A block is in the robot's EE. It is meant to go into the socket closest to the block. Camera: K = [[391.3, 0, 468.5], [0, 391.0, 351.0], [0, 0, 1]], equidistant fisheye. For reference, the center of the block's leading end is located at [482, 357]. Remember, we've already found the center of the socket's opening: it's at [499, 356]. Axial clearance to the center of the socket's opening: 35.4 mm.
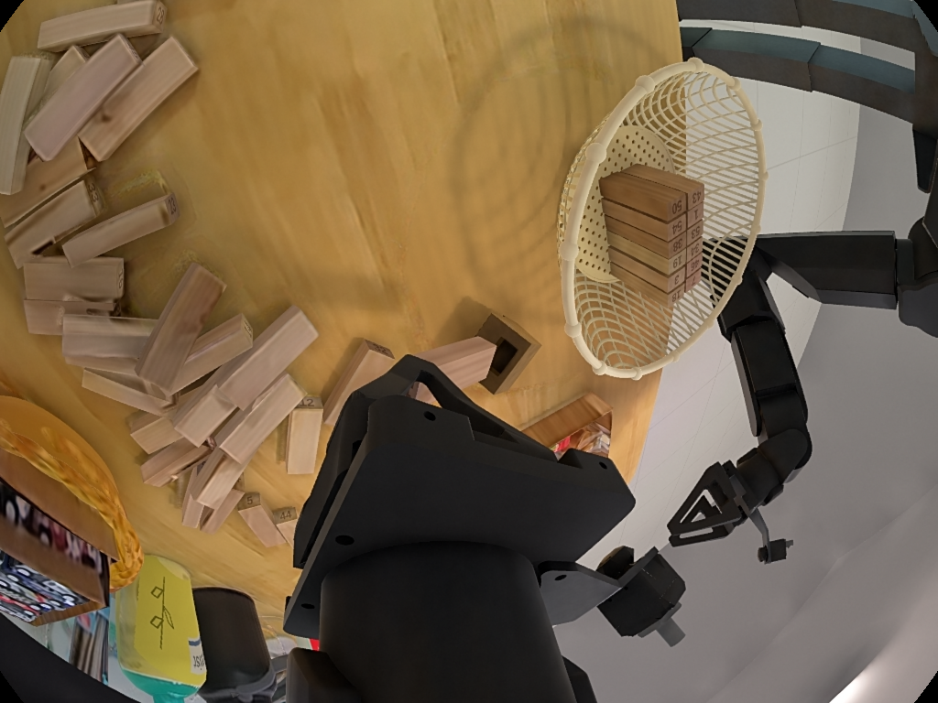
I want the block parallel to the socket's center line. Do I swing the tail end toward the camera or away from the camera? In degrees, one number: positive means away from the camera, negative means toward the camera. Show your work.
Leading end at [482, 357]
30 mm back along its center line: [452, 368]
If it were straight, that would be at [462, 357]
The difference has a component of 11.0 px away from the camera
At about 1.77 px/mm, that's 11.0 / 1.77 = 6.2 mm
Its tail end leans asin(6.2 / 30) = 12° that way, so its leading end points toward the camera
Answer: -12
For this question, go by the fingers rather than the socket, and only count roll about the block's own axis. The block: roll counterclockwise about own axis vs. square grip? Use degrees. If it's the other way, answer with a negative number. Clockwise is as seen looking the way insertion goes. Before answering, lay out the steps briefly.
Across its leading end, its midline runs from [477, 372] to [487, 340]
Square in the fingers, that would run from [474, 370] to [490, 342]
So it's rolled about 11° counterclockwise
Answer: +11
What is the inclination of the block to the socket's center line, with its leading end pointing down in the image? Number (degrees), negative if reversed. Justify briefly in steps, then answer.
Leading end at [482, 357]
30 mm back along its center line: [452, 368]
If it were straight, that would be at [462, 357]
The difference has a component of 10.4 px down in the image
At about 1.93 px/mm, that's 10.4 / 1.93 = 5.4 mm
Its tail end leans asin(5.4 / 30) = 10° that way, so its leading end points up in the image
Answer: -10
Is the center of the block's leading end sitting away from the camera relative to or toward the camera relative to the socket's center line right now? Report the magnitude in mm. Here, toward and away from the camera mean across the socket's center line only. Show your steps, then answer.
Leading end at [482, 357], socket at [499, 356]
Gap along the axis ≈ 35.4 mm
Pushed straight in, it lands at [500, 356]
Its miss has a component of 0.8 px toward the camera
Scale that way ≈ 1.42 px/mm
Offset = 0.8 / 1.42 = 0.6 mm
Answer: toward, 0.6 mm
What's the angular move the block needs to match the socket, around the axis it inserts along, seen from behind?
12 degrees clockwise
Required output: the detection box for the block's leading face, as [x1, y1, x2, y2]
[468, 335, 497, 378]
